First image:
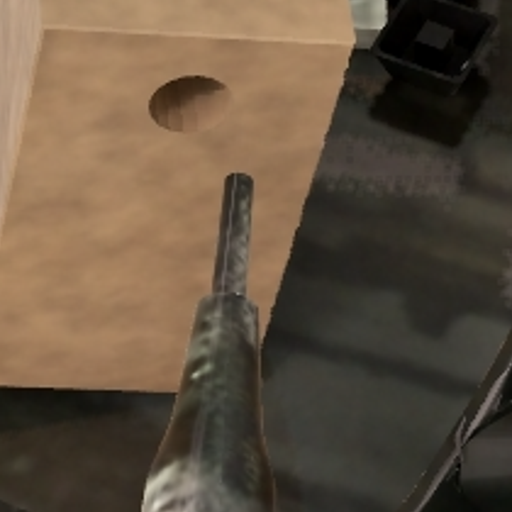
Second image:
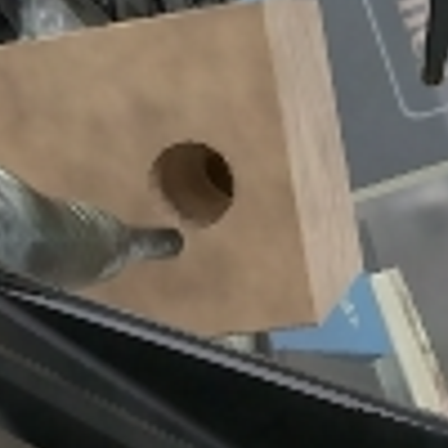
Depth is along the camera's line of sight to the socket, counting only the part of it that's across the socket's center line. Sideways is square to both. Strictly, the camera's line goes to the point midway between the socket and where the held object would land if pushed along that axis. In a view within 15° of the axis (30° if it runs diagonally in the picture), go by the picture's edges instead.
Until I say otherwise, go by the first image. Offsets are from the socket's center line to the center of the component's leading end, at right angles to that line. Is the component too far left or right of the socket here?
right
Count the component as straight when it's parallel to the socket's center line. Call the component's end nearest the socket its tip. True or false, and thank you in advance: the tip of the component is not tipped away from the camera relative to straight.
True
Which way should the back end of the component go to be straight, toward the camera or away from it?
Toward the camera, by 3.4°.
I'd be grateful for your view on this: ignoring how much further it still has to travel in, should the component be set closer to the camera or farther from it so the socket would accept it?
closer
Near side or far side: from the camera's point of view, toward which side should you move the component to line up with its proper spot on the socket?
Near side
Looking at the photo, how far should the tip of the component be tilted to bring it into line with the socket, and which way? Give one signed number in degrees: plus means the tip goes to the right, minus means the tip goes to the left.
-10.2°
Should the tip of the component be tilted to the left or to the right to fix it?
The tip should be tilted to the left.
